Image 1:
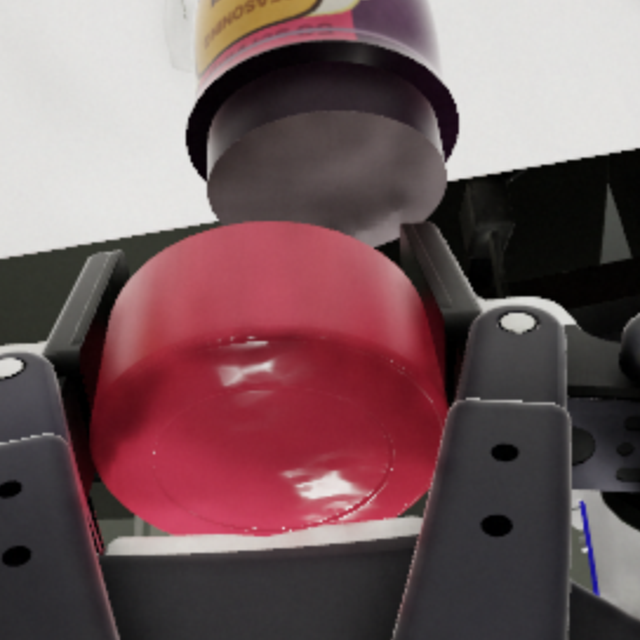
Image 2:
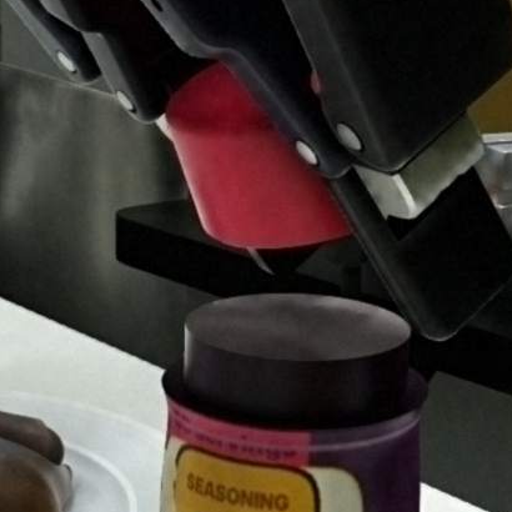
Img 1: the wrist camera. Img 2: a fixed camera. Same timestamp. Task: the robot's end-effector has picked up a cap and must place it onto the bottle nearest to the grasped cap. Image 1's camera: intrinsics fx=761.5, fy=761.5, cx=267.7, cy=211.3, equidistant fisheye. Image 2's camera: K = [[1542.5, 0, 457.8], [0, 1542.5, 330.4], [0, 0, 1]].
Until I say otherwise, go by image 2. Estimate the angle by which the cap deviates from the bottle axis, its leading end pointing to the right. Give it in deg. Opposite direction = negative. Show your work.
Leading end at (337,181)
10 mm back along its center line: (321,130)
If it were straight, that would be at (340,125)
The difference has a component of 18.8 px to the left
At about 5.77 px/mm, that's 18.8 / 5.77 = 3.3 mm
Its rear end leans asin(3.3 / 10) = 19° that way, so its leading end points to the right
Answer: 19

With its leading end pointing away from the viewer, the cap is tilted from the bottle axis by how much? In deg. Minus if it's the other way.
10

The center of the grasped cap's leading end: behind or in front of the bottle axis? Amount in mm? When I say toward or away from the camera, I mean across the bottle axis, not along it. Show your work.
Image 2: leading end at (337,181), bottle at (298,324)
Image 1: leading end at (268,352), bottle at (327,192)
Let g be the gap along the axis, d the offset away from image 2's camera, and s the offset to the right in image 2
s ≈ 5.8 mm
In image 2 it looks 25.5 mm out along the axis: 0.96 g + 0.3 d = 25.5
In image 1 it looks -11.0 mm across the axis (right is positive): 0.83 d - 0.55 s = -11.0
Solving: g = 29.5 mm, d = -9.4 mm
Answer: 9.4 mm in front

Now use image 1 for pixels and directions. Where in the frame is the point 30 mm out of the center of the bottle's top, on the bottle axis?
(339,350)

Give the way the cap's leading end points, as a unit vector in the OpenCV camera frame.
[-0.02, -0.55, 0.83]

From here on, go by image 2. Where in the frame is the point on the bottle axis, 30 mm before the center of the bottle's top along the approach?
(305,167)

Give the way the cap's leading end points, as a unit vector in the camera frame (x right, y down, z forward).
[0.25, 0.85, 0.46]

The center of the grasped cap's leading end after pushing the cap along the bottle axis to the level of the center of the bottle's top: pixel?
(329,341)

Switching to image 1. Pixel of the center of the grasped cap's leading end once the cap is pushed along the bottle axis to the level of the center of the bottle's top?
(264,196)
